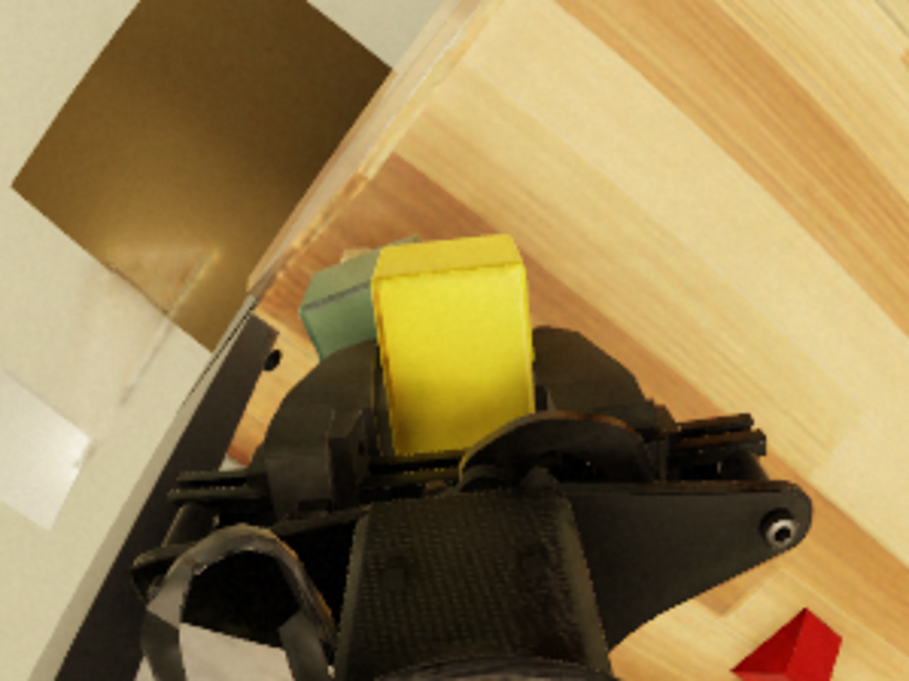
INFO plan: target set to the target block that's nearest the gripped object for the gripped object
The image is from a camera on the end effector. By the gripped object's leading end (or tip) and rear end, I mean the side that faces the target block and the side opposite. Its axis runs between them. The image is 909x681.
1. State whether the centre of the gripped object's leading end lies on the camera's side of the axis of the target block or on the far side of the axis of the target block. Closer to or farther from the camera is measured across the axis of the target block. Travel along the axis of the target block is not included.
Far side
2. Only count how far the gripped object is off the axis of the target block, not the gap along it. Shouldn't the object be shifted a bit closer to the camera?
Yes
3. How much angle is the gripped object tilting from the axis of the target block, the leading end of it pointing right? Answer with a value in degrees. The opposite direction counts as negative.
2
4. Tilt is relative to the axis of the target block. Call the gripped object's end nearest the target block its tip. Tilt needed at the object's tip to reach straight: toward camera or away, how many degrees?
Toward, 3°
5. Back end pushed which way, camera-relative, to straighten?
Away from the camera.
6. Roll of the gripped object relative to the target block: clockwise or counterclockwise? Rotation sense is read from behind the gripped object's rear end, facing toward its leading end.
Clockwise
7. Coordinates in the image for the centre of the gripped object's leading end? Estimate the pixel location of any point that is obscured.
[461, 373]
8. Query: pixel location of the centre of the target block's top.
[380, 346]
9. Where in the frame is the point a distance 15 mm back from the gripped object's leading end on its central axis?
[463, 399]
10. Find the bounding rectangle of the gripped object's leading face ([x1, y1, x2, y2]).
[380, 231, 535, 500]
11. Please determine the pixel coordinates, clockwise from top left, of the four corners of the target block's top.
[294, 308], [419, 263], [465, 383], [345, 423]
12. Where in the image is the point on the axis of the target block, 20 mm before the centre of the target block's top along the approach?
[376, 383]
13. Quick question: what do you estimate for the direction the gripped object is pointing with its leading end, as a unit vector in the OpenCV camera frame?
[0.00, -0.28, 0.96]
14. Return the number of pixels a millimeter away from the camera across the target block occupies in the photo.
4.2
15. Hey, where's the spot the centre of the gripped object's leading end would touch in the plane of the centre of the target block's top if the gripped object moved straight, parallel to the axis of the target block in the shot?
[461, 368]
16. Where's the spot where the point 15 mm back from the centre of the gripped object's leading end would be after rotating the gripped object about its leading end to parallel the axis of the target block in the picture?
[465, 402]
